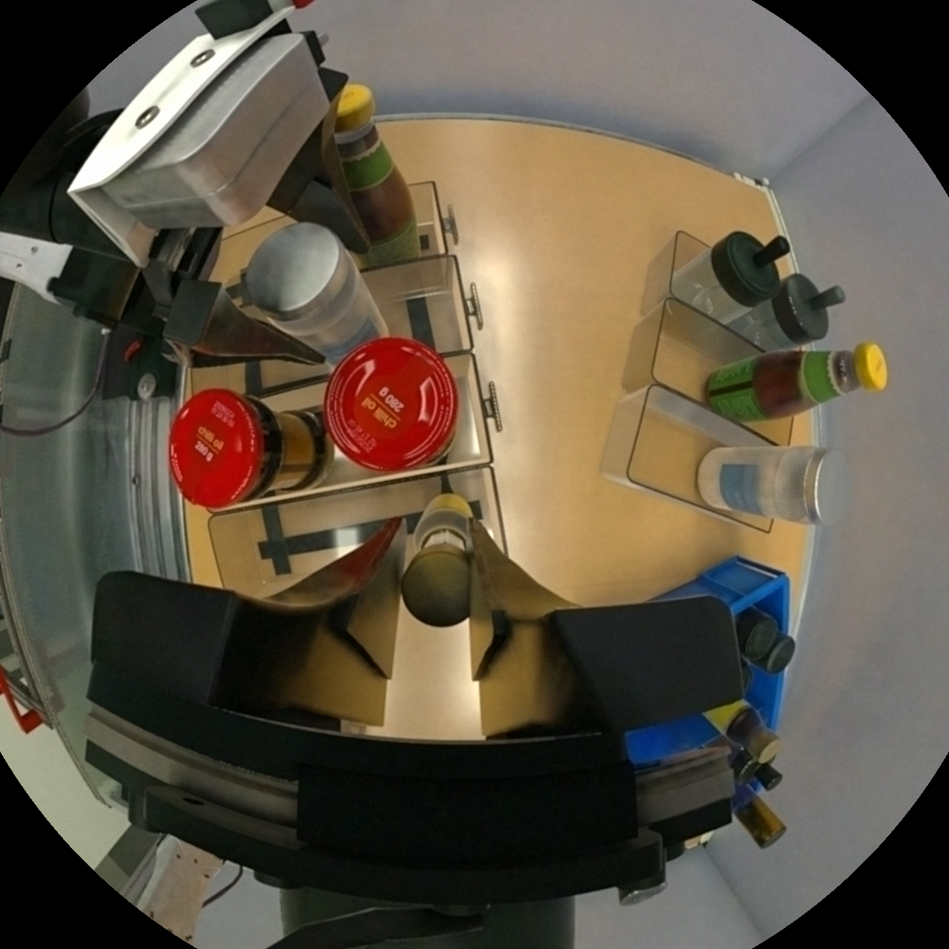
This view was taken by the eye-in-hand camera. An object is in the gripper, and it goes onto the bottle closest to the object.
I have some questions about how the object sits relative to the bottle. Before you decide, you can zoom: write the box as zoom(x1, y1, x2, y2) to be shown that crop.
zoom(410, 480, 550, 620)
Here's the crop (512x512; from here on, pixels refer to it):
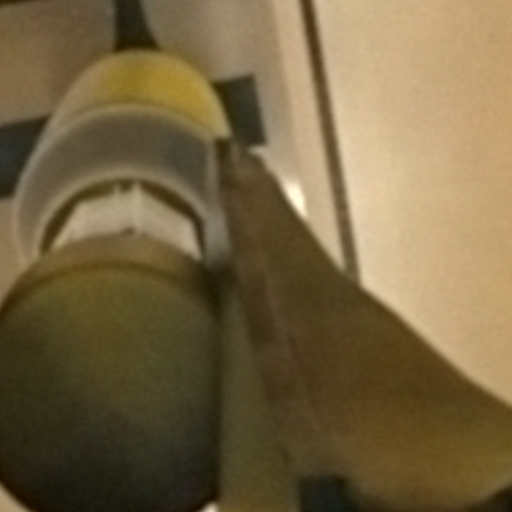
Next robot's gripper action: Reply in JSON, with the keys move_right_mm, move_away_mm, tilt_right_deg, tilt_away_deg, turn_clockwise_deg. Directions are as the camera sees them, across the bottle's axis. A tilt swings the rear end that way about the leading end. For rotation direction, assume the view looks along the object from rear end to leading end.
{"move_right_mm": -0.2, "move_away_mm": 1.7, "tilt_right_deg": 0, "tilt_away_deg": 4, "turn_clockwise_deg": 0}
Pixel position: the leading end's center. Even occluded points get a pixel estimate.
(119, 359)
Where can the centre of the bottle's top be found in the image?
(123, 295)
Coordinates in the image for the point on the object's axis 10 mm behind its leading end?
(116, 383)
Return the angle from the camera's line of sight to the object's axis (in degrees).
14
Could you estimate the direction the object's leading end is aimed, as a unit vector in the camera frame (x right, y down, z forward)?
[-0.05, 0.03, 1.00]
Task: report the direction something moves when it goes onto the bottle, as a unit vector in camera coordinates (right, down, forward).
[-0.05, -0.04, 1.00]
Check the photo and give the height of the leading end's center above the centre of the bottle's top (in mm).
31.2
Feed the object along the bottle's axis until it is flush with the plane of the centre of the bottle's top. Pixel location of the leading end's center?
(126, 283)
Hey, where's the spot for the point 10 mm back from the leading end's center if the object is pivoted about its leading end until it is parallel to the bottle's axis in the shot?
(116, 390)
